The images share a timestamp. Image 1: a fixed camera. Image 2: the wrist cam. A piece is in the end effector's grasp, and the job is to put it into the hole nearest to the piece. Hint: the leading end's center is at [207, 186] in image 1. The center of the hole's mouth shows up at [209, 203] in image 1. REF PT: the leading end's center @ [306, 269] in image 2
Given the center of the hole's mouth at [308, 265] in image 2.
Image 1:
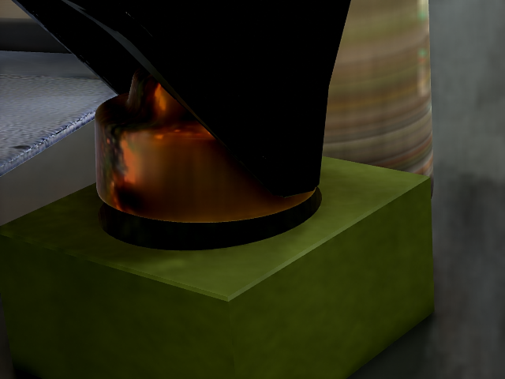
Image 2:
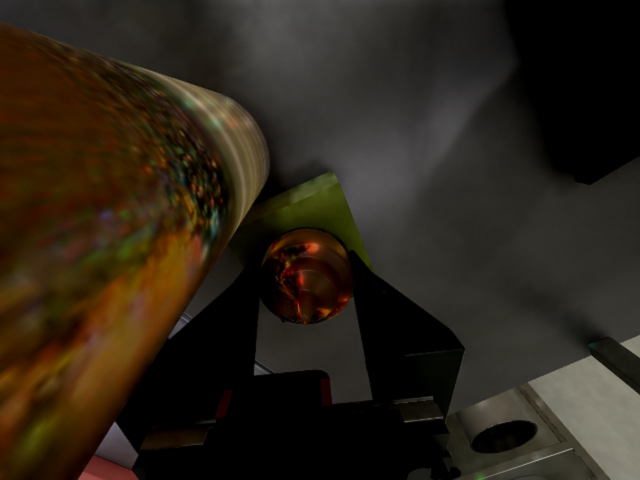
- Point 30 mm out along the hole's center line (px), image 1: [198, 93]
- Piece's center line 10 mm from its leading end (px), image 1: [206, 149]
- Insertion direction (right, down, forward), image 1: [0.08, 0.93, 0.36]
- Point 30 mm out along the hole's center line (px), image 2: [308, 295]
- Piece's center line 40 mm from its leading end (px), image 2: [305, 308]
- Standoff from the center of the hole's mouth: 5 mm
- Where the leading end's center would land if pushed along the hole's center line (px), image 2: [306, 265]
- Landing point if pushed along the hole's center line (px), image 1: [208, 202]

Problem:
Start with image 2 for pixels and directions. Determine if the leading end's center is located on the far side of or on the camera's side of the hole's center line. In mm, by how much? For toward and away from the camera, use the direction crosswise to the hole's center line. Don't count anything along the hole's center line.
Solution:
0 mm

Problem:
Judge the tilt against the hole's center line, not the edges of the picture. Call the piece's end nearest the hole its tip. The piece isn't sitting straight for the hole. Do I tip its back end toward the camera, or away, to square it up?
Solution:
Away

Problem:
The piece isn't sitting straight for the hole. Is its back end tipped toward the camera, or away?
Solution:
Toward

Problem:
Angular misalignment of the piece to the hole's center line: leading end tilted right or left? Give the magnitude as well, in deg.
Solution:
Right, 0.7°
